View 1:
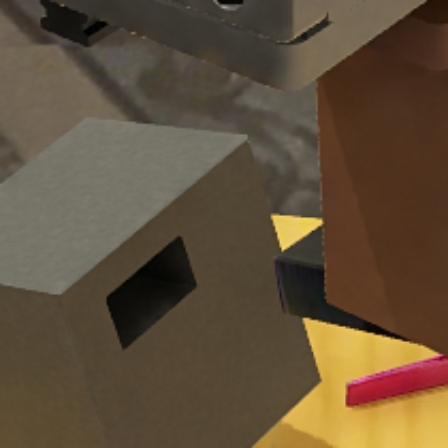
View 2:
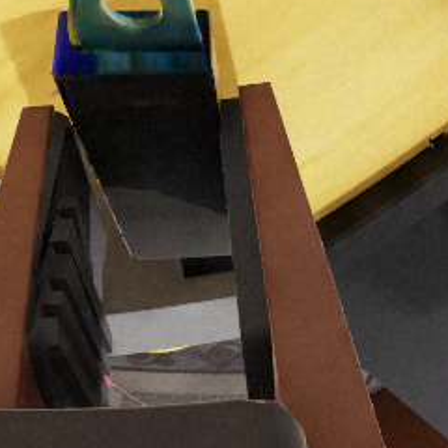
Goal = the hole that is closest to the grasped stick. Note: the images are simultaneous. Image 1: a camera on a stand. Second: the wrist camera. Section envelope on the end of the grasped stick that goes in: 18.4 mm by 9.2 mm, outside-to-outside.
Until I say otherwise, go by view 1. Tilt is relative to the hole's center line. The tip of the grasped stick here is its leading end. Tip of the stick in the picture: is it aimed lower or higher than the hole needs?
higher
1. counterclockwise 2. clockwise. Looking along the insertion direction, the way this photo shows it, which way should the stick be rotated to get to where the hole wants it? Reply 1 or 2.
1
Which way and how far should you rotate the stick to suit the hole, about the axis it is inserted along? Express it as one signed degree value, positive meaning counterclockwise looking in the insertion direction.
+6.6°
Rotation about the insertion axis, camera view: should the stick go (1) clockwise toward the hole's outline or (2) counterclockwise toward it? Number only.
2
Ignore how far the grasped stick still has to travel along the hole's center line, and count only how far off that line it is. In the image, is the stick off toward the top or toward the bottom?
Top
